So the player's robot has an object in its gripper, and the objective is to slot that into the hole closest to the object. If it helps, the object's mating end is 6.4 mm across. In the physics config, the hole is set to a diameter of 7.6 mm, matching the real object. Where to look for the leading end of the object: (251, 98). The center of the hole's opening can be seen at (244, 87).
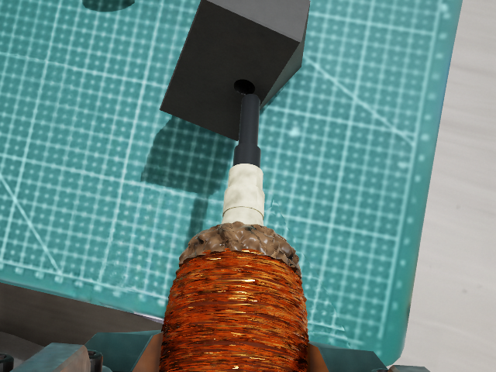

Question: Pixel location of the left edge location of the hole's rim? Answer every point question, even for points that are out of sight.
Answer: (233, 84)
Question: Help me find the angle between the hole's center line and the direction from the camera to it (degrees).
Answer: 47.1°
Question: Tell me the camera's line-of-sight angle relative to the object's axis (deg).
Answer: 47.1°
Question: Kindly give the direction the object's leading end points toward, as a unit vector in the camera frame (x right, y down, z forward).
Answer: [0.05, -0.83, 0.56]
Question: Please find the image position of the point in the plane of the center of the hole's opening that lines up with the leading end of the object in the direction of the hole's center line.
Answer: (252, 93)
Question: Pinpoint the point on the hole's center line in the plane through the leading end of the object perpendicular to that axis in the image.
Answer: (242, 92)
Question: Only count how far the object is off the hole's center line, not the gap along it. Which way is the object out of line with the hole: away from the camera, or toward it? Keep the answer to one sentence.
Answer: It is out of line away from the camera.
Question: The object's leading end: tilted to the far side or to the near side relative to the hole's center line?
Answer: Far side
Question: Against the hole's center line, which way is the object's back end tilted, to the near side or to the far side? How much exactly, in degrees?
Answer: Near side, 1.6°
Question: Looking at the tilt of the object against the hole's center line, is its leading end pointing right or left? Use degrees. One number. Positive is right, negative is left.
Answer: -8.3
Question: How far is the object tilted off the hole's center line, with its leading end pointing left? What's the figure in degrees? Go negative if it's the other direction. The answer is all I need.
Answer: 8.3
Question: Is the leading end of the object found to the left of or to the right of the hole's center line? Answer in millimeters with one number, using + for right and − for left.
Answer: 3.3
